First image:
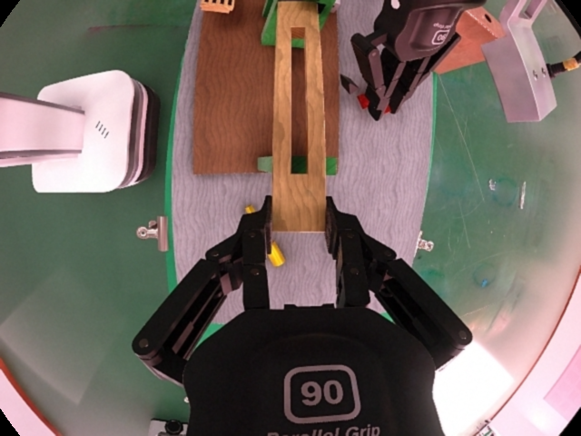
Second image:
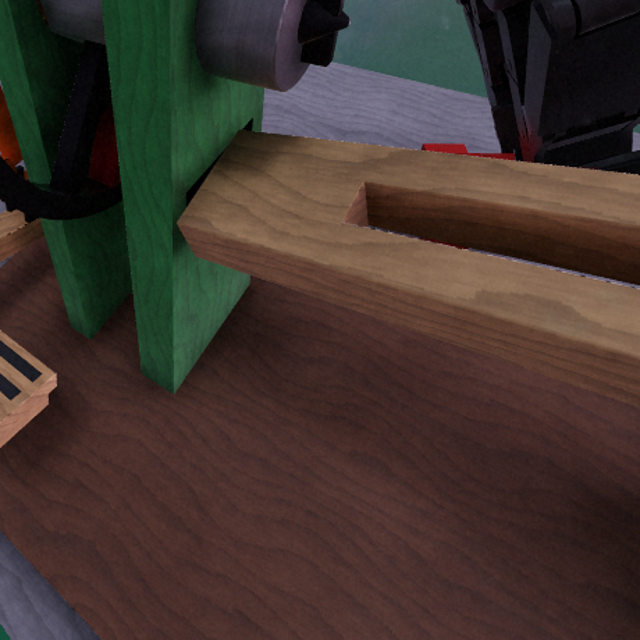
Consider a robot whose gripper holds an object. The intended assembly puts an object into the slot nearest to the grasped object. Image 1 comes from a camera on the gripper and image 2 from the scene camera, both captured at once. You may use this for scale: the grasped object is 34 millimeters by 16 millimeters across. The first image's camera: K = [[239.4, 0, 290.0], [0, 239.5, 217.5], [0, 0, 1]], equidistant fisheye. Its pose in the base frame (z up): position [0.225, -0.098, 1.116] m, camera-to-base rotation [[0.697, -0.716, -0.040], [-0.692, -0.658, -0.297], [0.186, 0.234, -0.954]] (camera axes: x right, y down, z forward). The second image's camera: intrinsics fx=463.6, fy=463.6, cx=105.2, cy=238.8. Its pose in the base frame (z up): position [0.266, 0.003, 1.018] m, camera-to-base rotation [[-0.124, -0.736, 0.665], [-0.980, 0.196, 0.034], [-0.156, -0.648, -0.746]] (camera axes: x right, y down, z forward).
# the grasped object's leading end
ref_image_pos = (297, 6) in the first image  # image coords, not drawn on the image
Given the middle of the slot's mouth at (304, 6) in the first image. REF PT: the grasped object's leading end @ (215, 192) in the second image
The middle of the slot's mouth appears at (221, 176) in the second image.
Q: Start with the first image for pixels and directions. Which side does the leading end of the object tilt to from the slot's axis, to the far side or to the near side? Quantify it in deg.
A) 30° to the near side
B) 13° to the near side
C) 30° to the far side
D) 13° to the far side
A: D
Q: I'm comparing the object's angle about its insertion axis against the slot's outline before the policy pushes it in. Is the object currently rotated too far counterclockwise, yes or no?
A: Yes.
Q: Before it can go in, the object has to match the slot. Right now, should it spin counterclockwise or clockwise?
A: clockwise
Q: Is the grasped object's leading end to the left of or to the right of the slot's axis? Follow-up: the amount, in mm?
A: left, 6 mm
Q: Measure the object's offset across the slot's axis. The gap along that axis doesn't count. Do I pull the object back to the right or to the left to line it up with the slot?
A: right
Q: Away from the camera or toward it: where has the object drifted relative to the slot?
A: Toward it
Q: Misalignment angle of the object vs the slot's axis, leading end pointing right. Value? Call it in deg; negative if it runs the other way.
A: -1
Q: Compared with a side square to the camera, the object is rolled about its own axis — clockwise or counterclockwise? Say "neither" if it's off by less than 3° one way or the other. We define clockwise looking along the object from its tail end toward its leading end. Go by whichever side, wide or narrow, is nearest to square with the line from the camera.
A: neither
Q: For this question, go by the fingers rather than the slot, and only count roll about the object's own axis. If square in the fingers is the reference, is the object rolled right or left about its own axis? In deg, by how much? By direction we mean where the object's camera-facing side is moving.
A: left, 2°
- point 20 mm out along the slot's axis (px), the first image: (304, 22)
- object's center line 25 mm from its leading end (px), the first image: (297, 24)
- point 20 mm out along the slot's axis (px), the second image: (289, 201)
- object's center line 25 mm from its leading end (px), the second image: (305, 212)
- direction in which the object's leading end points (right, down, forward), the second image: [-0.70, -0.26, 0.66]
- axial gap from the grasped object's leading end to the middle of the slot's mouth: 2 mm
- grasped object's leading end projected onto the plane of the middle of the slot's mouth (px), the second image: (209, 190)
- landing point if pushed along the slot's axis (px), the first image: (297, 5)
